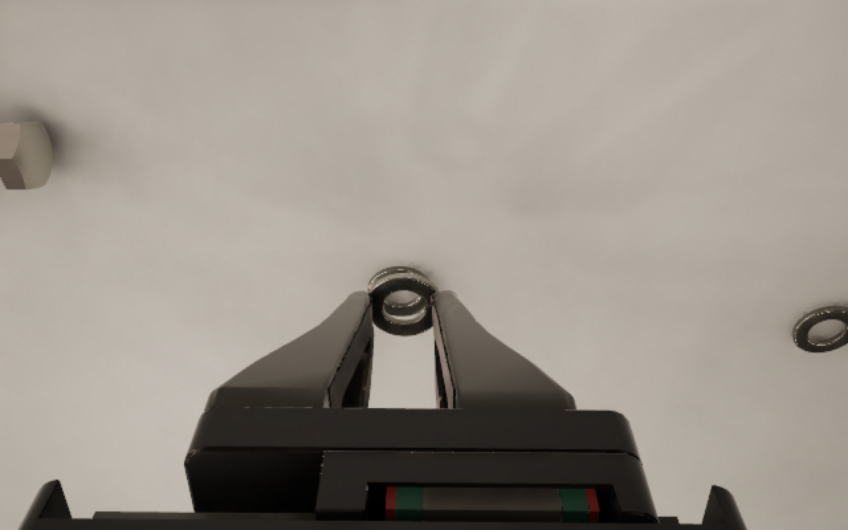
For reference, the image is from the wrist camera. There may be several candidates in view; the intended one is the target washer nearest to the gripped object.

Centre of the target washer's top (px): x=400, y=294
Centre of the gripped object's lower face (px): x=404, y=303
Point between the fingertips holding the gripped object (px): x=404, y=309
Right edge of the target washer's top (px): x=433, y=296
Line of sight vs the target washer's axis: 44°
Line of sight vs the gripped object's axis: 39°
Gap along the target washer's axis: 26.7 mm
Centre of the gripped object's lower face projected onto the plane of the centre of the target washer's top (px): x=407, y=235
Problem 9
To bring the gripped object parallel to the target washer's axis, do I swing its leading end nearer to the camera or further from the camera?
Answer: Nearer
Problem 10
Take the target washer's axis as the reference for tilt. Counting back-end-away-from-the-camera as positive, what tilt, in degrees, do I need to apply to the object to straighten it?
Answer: 6 degrees
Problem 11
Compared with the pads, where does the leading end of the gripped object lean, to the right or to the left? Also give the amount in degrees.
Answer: Hard to tell from this view: probably between 31° left and 8° right. I'd look again from closer, or from another side.
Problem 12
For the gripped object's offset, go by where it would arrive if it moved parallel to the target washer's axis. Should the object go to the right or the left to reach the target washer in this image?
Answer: The left
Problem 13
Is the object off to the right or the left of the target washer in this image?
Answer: The right
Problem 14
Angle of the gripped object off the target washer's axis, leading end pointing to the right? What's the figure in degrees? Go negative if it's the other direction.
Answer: 0
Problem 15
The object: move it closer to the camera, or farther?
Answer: Farther
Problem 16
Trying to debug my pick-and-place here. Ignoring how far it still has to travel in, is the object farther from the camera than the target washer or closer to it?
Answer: Closer
